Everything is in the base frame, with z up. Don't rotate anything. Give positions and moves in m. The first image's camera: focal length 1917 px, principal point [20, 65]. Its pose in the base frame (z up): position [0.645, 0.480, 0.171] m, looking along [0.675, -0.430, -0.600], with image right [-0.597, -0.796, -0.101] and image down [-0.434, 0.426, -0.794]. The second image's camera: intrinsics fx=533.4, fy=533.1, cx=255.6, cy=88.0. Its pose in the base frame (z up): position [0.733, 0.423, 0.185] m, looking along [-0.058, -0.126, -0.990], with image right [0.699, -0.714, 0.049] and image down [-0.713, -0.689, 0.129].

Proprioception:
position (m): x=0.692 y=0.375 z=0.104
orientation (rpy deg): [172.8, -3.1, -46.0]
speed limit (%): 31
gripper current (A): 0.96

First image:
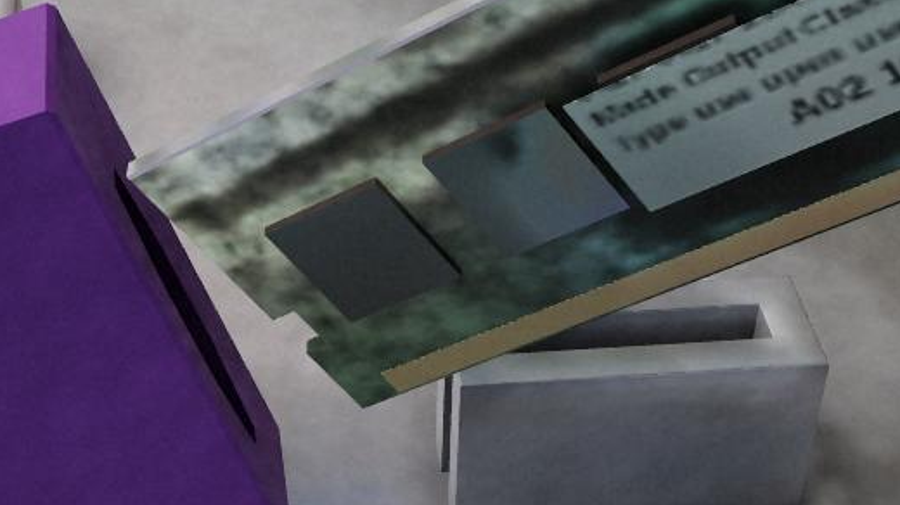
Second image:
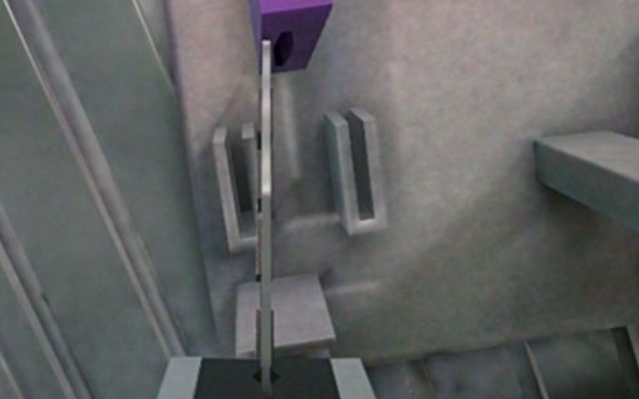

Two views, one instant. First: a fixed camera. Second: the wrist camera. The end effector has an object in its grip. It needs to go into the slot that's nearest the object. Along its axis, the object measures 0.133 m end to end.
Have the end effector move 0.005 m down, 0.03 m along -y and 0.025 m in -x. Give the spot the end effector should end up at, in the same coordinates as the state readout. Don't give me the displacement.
x=0.667 y=0.345 z=0.099
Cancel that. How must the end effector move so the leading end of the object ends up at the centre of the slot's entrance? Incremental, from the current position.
x=0.007 y=0.001 z=-0.007
